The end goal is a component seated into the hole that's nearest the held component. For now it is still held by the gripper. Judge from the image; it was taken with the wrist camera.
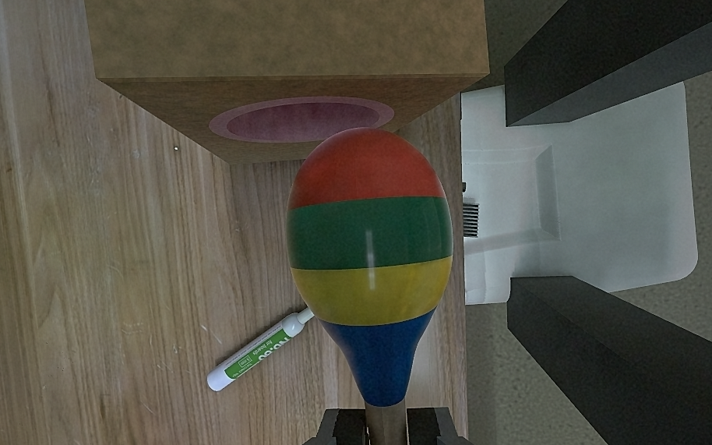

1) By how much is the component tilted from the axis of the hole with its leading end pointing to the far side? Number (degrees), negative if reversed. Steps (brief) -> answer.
If it were straight, the component would be seen about 79° from end-on
It's seen about 73° from end-on
Its tail end leans 79 - 73 = 6° to the near side, so its leading end points to the far side
So: +6
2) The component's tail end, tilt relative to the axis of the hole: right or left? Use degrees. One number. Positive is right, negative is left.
-1
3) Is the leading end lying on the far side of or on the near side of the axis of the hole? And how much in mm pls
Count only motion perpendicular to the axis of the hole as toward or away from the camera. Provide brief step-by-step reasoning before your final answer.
Leading end at [358, 130], hole at [306, 125]
Gap along the axis ≈ 7.8 mm
Pushed straight in, it lands at [355, 108]
Its miss has a component of 12.2 px to the near side
Scale that way ≈ 0.65 px/mm
Offset = 12.2 / 0.65 = 18.8 mm
So: near side, 18.8 mm
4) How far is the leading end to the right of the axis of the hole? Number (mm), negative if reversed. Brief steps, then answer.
Leading end at [358, 130], hole at [306, 125]
Gap along the axis ≈ 7.8 mm
Pushed straight in, it lands at [355, 108]
Its miss has a component of 50.9 px right
Scale that way ≈ 2.59 px/mm
Offset = 50.9 / 2.59 = 19.7 mm
So: +19.7
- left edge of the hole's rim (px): [231, 132]
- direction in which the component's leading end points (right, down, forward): [-0.10, -0.99, 0.06]
